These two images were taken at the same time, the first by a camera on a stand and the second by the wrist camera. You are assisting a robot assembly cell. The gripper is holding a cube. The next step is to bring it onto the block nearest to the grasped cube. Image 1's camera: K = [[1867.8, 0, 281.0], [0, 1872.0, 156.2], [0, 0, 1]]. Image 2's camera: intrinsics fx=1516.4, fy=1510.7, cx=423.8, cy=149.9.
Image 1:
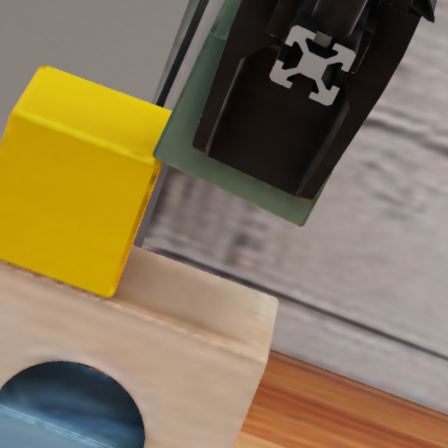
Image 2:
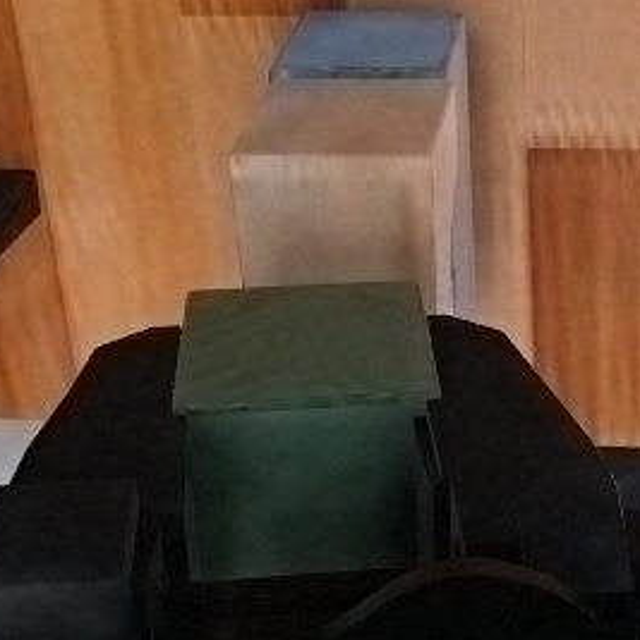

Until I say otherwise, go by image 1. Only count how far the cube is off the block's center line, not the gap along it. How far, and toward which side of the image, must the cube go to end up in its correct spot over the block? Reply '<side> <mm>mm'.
right 2.0mm

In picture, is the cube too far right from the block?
No

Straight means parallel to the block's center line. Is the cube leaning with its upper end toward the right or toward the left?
Its upper end is leaning toward the right.

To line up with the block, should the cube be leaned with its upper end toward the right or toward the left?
Its upper end should be leaned toward the left.

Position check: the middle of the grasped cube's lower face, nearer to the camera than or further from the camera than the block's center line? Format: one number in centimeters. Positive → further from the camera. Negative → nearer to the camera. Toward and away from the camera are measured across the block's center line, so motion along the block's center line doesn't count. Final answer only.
-0.25

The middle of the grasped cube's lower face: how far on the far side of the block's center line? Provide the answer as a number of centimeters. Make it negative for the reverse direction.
-0.25

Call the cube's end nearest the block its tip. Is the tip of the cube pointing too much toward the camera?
No

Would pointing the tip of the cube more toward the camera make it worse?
No

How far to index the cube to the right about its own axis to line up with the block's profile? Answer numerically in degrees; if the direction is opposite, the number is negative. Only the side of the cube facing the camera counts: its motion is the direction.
2

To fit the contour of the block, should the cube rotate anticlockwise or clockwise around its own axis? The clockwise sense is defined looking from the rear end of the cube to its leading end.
Anticlockwise

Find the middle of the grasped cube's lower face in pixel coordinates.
(243, 154)

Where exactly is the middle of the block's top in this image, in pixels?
(198, 299)

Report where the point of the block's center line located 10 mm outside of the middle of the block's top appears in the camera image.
(215, 254)

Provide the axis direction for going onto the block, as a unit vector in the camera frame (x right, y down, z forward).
[-0.35, 0.88, 0.33]

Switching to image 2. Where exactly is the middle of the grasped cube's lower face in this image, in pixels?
(308, 390)

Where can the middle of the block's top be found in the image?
(335, 255)

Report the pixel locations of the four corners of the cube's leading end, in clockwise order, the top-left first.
(186, 288), (419, 277), (422, 485), (201, 498)

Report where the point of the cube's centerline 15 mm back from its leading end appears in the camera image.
(310, 454)

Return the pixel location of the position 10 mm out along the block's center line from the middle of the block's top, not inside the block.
(321, 289)

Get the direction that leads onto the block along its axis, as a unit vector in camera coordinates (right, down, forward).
[0.14, -0.42, 0.90]

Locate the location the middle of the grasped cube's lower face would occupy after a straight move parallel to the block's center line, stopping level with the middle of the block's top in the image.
(352, 268)

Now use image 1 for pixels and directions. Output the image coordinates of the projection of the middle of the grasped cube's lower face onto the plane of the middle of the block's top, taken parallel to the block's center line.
(186, 300)
